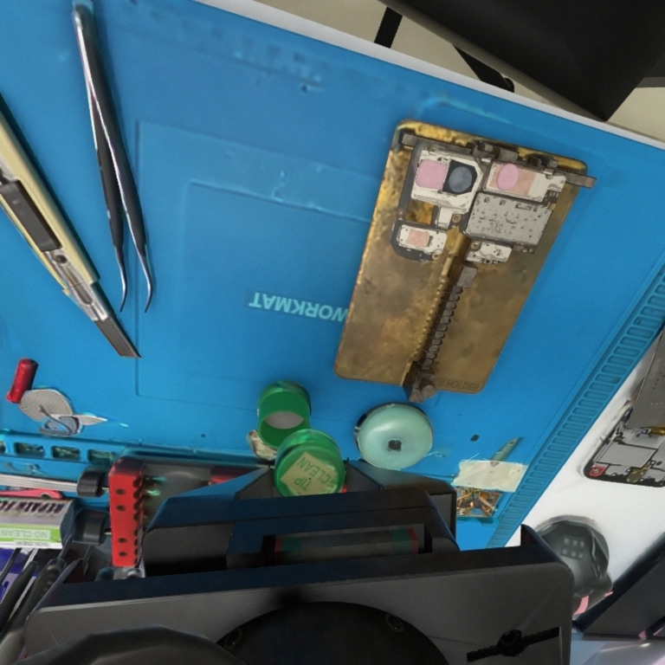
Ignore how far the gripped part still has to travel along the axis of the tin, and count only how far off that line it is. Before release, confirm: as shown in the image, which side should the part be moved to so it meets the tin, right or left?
Left
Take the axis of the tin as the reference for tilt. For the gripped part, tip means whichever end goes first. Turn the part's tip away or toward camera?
toward
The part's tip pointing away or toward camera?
away
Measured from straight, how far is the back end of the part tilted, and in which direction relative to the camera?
22°, toward the camera
